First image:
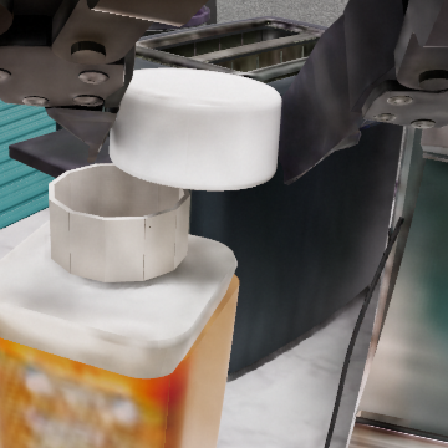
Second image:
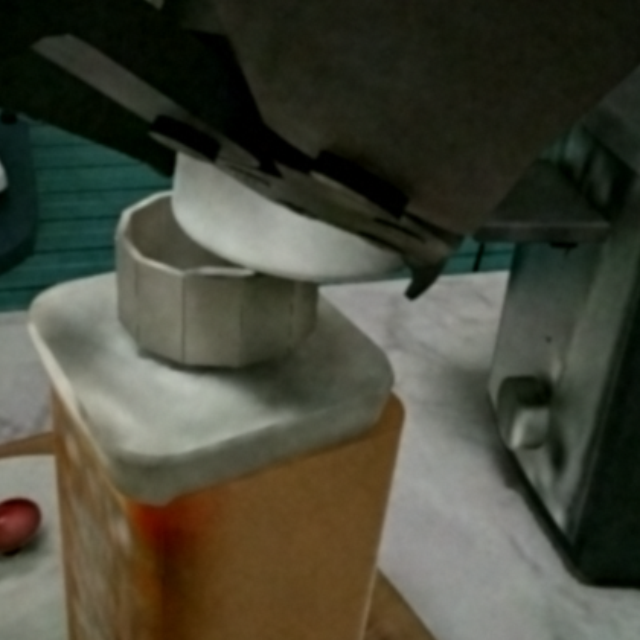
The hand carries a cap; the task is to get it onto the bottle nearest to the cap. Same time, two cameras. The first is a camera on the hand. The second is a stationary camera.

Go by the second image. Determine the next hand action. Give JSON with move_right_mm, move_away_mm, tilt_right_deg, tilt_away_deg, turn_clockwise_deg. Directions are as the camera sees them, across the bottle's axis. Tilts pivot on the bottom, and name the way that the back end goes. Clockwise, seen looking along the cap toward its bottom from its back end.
{"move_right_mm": -13.7, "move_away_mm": 12.8, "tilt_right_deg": -5, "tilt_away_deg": -2, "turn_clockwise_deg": 0}
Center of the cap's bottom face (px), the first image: [192, 163]
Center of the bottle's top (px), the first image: [118, 189]
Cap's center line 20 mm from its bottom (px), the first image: [199, 86]
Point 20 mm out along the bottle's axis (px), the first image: [118, 115]
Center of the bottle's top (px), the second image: [221, 229]
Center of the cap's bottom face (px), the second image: [301, 223]
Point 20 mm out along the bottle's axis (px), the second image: [223, 122]
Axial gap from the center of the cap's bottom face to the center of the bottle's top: 8.2 mm
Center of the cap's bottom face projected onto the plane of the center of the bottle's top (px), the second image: [298, 267]
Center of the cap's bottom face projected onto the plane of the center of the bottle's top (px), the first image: [191, 193]
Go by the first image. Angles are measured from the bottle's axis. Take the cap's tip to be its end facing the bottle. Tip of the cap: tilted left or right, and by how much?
Left by 3°
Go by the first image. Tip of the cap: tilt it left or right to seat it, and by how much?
Right by 3°
